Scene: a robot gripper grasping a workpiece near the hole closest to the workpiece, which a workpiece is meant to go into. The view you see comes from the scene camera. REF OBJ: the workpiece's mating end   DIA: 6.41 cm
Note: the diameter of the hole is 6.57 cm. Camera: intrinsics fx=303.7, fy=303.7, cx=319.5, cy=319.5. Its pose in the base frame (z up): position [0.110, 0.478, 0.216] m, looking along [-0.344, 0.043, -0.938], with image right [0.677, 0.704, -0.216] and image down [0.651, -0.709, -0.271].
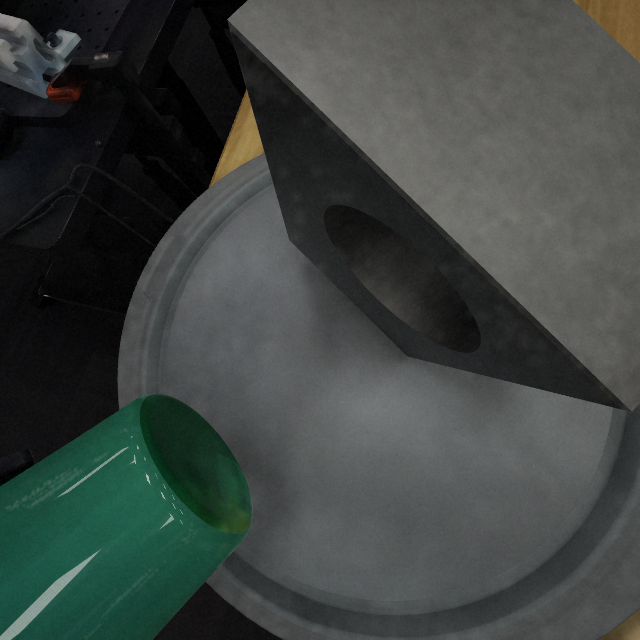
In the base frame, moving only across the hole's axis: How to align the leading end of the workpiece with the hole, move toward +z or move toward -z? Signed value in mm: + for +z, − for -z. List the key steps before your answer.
Move to the right ≈ 4.7 mm, along [0.96, 0.00, -0.28]
Move away from the viewer ≈ -6.1 mm, along [-0.28, 0.00, -0.96]
z: 4.7 × -0.28 + -6.1 × -0.96 = 4.5 mm
Answer: +4.5
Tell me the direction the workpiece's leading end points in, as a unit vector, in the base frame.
[0.07, 0.99, -0.13]
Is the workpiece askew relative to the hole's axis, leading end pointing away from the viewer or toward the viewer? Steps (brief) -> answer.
If it were straight, the workpiece would be seen about 118° from end-on
It's seen about 111° from end-on
Its rear end leans 118 - 111 = 7° toward the viewer, so its leading end points away from the viewer
Answer: away
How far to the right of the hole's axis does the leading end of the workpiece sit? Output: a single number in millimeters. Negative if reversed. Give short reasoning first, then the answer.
Leading end at (205, 454), hole at (392, 283)
Gap along the axis ≈ 86.8 mm
Pushed straight in, it lands at (379, 278)
Its miss has a component of 13.6 px to the left
Scale that way ≈ 2.88 px/mm
Offset = 13.6 / 2.88 = 4.7 mm
Answer: -4.7
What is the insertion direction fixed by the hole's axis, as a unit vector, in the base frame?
[0.00, 1.00, 0.00]
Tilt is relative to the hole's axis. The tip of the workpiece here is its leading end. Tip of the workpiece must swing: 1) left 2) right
1
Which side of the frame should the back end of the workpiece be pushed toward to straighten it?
Right
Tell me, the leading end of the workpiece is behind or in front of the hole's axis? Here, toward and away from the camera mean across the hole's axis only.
behind
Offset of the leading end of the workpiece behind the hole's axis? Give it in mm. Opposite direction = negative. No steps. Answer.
+6.1
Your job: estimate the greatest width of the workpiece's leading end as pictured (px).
165
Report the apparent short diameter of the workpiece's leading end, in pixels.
71
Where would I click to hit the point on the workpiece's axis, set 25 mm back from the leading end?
(144, 505)
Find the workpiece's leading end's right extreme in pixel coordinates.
(254, 519)
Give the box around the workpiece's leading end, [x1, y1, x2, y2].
[143, 391, 255, 531]
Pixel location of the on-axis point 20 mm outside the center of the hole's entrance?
(351, 326)
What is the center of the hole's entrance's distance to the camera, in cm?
10.6 cm
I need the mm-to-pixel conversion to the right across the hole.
3.0
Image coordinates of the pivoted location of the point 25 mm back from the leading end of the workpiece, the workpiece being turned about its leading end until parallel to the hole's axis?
(153, 507)
